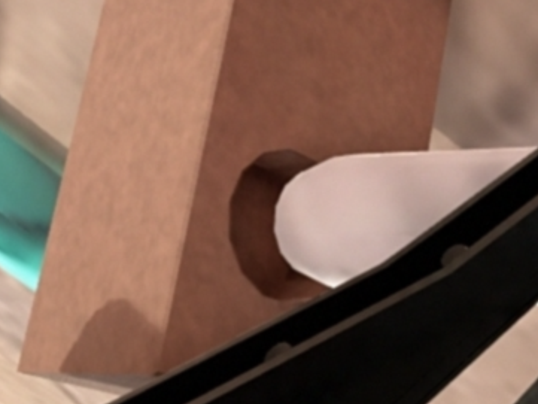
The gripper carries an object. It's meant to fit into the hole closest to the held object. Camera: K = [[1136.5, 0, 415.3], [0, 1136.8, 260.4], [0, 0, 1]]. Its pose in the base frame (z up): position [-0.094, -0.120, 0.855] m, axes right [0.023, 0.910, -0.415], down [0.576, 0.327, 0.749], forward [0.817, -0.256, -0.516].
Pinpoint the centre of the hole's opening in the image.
[289, 226]
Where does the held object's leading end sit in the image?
[313, 222]
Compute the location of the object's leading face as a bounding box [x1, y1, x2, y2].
[272, 168, 351, 276]
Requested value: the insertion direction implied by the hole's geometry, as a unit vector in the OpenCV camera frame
[-0.74, 0.06, 0.67]
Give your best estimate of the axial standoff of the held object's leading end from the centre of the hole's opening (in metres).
0.0054
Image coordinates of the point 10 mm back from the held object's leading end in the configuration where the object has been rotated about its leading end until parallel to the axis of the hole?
[366, 216]
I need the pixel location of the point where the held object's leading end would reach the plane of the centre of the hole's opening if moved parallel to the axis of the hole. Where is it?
[286, 225]
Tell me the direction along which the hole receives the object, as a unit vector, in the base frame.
[0.57, -0.82, 0.00]
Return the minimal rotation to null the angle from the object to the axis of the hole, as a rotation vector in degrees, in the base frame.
[-3, -2, 4]
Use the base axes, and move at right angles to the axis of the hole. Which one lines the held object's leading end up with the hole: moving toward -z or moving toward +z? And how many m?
0.0003 m -z
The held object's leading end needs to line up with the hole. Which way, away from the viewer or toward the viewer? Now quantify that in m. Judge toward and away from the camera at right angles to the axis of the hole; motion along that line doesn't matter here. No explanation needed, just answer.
0.0005 m away
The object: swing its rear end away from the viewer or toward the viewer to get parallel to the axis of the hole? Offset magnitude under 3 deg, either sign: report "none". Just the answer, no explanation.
none
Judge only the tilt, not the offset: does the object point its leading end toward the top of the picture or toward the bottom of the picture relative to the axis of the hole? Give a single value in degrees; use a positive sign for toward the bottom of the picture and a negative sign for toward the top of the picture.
-5
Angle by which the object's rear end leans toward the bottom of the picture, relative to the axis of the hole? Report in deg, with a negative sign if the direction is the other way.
5
